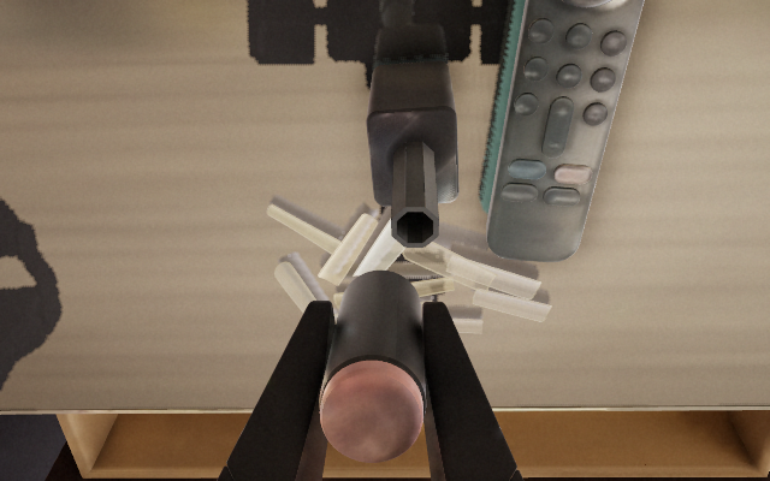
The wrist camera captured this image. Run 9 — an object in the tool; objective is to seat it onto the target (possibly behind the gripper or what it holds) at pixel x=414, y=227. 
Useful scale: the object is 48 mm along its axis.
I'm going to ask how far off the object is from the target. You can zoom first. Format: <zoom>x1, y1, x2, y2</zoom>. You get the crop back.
<zoom>180, 21, 640, 481</zoom>
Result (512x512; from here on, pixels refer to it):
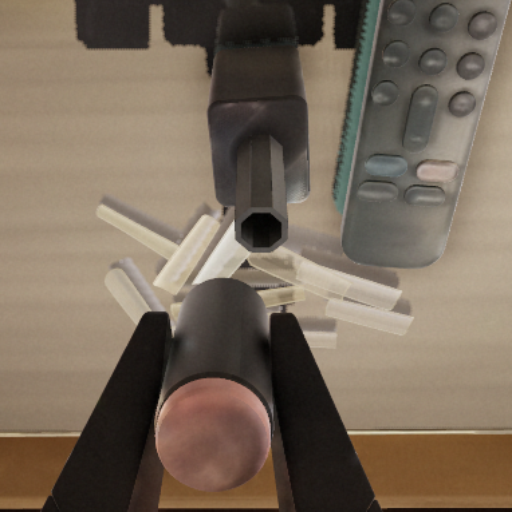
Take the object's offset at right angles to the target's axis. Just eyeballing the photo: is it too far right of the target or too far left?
It's too far left.
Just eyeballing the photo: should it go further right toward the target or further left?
It should go further right.
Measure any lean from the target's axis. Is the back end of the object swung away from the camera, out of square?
No
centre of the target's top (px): [261, 230]
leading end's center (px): [223, 320]
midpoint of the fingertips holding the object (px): [212, 325]
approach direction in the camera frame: [0.03, -0.54, 0.84]
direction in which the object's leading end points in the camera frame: [0.02, -0.25, 0.97]
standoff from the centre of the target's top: 33.2 mm
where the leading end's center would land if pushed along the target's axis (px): [228, 230]
